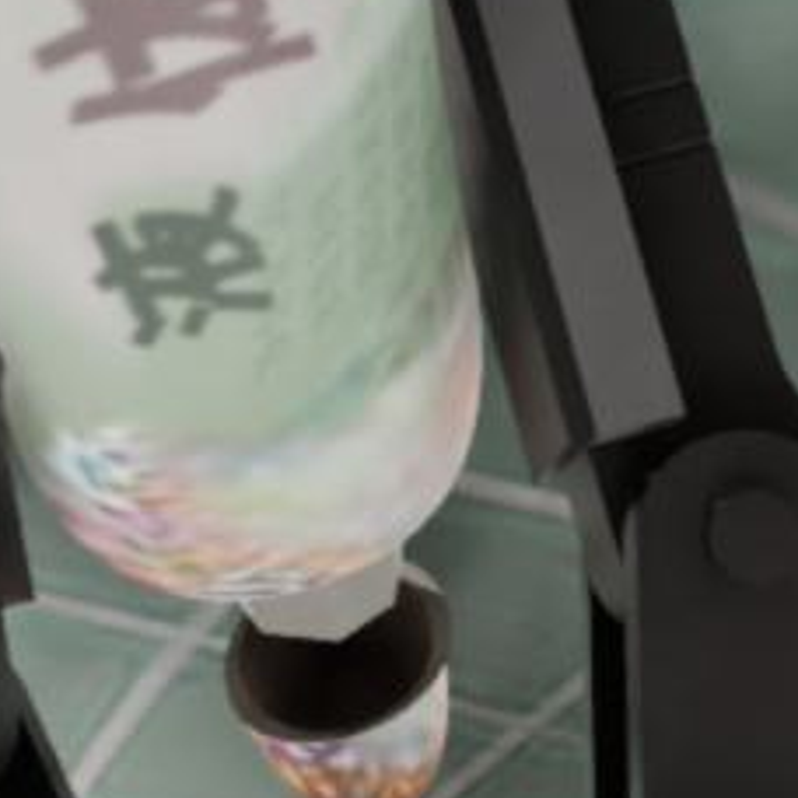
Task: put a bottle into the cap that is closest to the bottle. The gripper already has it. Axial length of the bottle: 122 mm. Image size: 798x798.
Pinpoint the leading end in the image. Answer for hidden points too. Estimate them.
(319, 553)

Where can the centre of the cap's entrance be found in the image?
(334, 645)

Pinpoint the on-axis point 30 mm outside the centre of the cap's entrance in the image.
(252, 436)

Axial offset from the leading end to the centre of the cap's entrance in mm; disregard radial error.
10.6 mm

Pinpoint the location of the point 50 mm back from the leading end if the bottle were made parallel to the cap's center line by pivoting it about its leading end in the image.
(148, 102)

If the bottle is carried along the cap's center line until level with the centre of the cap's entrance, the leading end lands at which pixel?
(344, 621)

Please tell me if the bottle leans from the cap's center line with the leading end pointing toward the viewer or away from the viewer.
Away

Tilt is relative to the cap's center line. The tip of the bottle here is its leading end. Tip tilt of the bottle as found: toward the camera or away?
As found, the tip is tilted 9° away from the camera.

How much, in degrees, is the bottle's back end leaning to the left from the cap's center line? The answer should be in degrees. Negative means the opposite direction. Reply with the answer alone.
0

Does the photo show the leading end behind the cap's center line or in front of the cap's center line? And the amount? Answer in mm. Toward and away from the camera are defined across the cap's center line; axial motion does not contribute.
Behind, 2.4 mm

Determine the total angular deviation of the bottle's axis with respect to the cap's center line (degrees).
9°
